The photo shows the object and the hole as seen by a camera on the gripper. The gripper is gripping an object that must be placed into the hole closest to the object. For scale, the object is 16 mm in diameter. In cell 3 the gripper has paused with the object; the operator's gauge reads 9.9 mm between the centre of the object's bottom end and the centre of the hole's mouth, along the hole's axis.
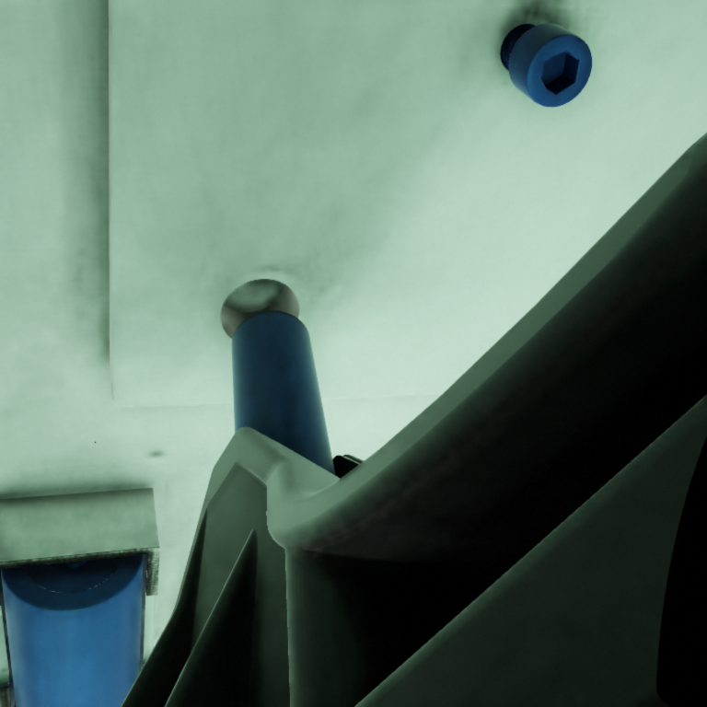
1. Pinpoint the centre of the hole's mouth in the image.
(260, 313)

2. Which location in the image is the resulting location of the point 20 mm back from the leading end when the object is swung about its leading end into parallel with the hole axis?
(292, 404)

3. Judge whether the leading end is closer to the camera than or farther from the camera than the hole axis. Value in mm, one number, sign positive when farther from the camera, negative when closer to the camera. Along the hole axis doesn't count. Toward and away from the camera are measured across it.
1

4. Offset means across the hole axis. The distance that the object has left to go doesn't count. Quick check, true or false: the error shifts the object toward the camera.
False

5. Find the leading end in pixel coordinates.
(271, 342)

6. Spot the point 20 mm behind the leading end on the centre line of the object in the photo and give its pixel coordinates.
(277, 402)

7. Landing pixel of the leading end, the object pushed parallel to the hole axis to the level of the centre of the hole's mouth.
(262, 316)

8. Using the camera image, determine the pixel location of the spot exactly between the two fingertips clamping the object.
(279, 459)

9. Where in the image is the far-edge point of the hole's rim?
(270, 344)

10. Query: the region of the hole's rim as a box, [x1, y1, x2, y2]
[221, 279, 298, 345]

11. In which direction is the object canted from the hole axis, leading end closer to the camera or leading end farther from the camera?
Farther

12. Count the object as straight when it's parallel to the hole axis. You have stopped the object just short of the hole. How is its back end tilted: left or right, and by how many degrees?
Left, 7°

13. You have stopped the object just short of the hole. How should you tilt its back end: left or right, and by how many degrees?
Right, 7°

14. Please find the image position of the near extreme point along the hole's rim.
(249, 281)

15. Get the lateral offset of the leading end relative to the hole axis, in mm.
1
